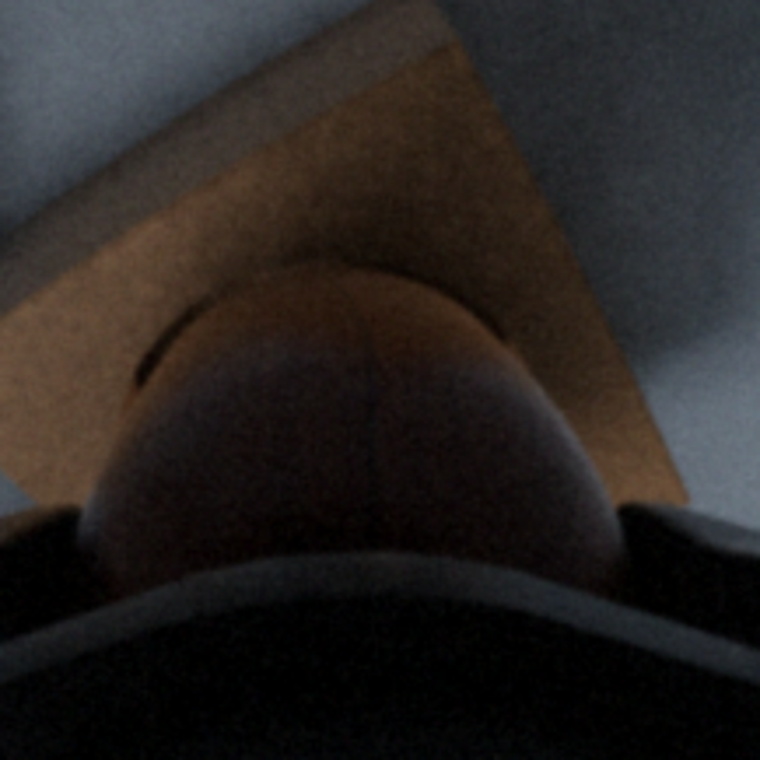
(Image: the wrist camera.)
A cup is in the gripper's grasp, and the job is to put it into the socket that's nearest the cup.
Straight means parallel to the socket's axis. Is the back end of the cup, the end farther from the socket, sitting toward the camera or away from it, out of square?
Toward the camera
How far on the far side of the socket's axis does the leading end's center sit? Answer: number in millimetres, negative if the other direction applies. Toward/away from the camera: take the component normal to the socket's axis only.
-8.0
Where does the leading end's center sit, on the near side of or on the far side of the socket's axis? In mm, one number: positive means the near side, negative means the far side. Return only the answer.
8.0
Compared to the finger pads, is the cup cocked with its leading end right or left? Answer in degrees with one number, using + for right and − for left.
-3
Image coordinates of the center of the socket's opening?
(330,446)
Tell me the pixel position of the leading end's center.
(333,440)
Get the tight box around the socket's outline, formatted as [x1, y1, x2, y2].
[120, 260, 536, 593]
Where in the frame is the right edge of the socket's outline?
(536,425)
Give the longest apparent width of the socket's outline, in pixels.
418 px
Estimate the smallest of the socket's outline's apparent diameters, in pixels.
331 px
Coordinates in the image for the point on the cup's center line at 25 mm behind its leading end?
(341,532)
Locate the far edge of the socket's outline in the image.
(346,592)
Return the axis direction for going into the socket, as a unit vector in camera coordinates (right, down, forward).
[-0.10, -0.70, 0.71]
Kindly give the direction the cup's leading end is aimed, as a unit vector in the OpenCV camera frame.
[-0.08, -0.64, 0.76]
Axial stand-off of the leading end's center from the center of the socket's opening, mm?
8.4 mm
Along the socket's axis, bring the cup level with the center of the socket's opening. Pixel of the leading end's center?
(330,410)
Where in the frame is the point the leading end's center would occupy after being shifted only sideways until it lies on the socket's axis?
(333,477)
